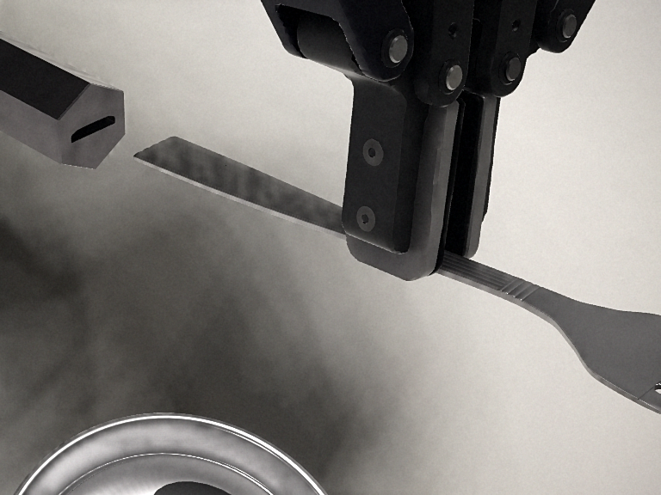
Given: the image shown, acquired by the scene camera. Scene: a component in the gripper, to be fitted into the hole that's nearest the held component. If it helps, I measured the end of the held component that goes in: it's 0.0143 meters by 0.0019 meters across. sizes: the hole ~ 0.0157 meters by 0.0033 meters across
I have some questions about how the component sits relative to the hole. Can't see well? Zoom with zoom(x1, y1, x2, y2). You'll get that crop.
zoom(0, 0, 310, 310)
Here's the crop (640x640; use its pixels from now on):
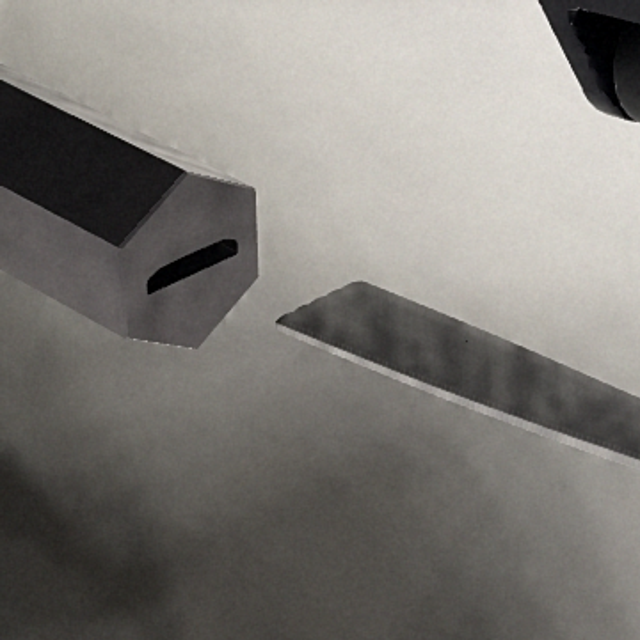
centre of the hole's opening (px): [192, 263]
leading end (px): [315, 301]
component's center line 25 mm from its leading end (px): [446, 356]
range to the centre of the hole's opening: 33.9 cm
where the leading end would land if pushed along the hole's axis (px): [200, 242]
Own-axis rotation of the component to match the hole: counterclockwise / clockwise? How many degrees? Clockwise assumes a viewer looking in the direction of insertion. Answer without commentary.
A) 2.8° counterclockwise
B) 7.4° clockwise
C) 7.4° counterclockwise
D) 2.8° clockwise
D
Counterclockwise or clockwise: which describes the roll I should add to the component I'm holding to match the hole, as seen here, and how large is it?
Clockwise, 2.8°.
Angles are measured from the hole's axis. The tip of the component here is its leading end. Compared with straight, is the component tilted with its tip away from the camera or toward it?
It's tilted with its tip away from the camera.
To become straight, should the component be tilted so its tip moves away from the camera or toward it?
It should be tilted so its tip moves toward the camera.
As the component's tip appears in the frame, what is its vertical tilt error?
Tip tilted down
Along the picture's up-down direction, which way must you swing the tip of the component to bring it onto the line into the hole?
Upward
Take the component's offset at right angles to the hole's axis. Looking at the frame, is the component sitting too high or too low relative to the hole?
Too high
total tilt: 9.8°
